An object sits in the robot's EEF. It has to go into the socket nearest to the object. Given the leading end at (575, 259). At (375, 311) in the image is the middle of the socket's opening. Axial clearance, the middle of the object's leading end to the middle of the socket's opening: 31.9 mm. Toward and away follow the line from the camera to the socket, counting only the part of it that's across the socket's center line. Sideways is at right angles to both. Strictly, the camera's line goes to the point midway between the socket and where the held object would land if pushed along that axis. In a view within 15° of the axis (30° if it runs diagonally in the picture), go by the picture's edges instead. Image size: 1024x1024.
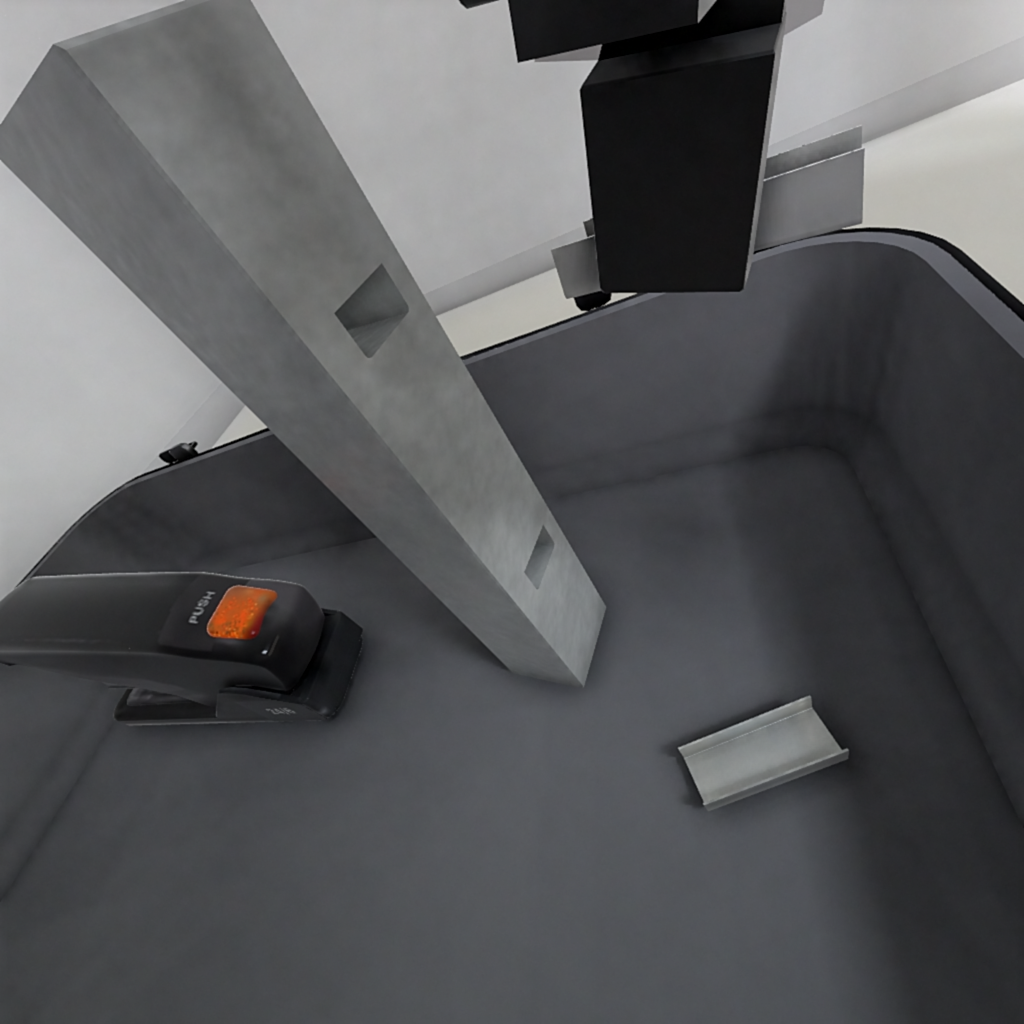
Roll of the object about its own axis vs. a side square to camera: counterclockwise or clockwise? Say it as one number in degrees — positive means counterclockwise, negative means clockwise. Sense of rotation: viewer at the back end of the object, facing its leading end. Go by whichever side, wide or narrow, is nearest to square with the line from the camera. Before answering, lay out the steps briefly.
Across its leading end, its midline runs from (568, 234) to (582, 283)
Square to the camera, that would run from (570, 233) to (580, 284)
So it's rolled about 12° counterclockwise
=> 12

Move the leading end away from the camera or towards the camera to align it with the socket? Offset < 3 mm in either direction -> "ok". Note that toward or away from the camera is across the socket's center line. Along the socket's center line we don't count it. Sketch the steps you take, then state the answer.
Leading end at (575, 259), socket at (375, 311)
Gap along the axis ≈ 31.9 mm
Pushed straight in, it lands at (405, 310)
Its miss has a component of 28.5 px away from the camera
Scale that way ≈ 4.14 px/mm
Offset = 28.5 / 4.14 = 6.9 mm
=> towards

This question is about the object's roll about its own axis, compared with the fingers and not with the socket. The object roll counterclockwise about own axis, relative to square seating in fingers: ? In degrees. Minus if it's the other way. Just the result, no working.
-8

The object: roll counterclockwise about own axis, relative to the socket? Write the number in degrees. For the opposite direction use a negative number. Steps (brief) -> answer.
Across its leading end, its midline runs from (568, 234) to (582, 283)
Matched to the socket, that would run from (566, 236) to (583, 281)
So it's rolled about 10° clockwise
=> -10

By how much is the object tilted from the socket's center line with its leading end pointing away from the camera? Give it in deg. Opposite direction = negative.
1

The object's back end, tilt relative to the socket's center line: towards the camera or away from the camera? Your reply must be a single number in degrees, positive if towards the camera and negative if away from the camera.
1

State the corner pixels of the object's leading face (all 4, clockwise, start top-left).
(550, 249), (584, 220), (596, 268), (566, 301)

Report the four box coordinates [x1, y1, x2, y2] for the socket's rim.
[334, 262, 410, 360]

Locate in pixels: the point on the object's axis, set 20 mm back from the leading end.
(735, 211)

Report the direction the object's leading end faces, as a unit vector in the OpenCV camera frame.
[-0.83, -0.01, 0.55]

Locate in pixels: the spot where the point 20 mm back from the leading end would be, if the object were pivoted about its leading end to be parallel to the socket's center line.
(735, 211)
